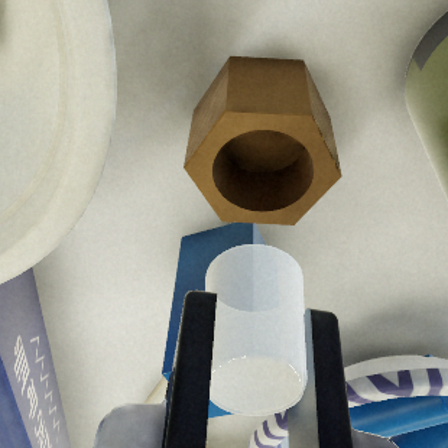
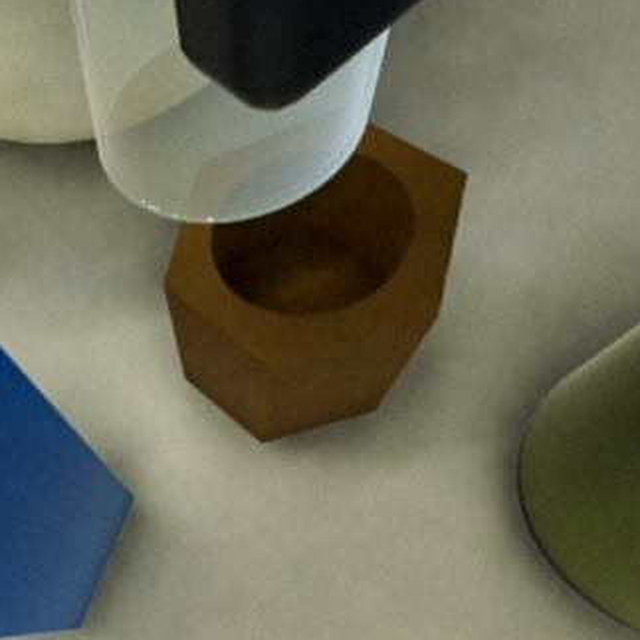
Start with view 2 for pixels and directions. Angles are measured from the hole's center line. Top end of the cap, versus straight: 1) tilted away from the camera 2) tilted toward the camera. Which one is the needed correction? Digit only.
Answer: 2
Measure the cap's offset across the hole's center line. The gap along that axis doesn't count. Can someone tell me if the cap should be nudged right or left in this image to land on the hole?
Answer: It should be nudged right.
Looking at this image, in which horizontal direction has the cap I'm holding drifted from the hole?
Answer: To the left.
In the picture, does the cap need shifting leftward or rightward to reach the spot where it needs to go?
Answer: It needs shifting rightward.
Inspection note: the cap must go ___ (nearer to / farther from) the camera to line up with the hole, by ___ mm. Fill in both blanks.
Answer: Farther from, 10 mm
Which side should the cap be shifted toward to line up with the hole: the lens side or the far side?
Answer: the far side
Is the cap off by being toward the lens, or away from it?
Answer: Toward the lens, 10 mm.
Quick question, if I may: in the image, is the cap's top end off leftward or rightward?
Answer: It is off 3° rightward.
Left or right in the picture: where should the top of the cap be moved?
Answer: Left
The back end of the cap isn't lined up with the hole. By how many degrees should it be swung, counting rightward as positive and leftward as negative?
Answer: -3°
